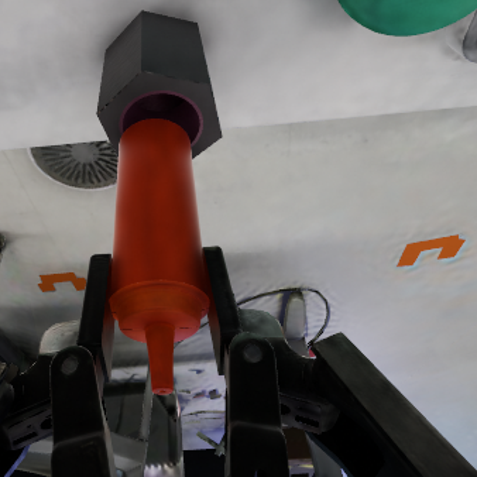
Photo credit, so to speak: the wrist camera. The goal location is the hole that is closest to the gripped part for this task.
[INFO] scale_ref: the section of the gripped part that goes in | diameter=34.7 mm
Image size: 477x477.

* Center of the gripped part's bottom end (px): (154, 146)
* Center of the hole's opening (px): (161, 126)
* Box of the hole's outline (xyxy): [122, 93, 199, 155]
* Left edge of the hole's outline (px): (122, 128)
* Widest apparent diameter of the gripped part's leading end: 71 px
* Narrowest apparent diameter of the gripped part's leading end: 54 px
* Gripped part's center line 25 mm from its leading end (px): (155, 183)
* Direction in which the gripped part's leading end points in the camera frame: [-0.01, -0.71, 0.70]
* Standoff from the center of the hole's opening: 3 mm
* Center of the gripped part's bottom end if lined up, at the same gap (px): (161, 130)
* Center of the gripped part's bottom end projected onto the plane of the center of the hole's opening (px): (154, 142)

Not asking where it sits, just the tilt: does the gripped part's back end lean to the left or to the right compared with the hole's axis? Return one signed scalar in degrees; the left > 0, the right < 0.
0

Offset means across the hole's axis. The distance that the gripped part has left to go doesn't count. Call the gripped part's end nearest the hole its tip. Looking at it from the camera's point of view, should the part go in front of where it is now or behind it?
front

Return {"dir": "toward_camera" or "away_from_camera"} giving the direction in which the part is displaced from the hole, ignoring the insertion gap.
{"dir": "away_from_camera"}
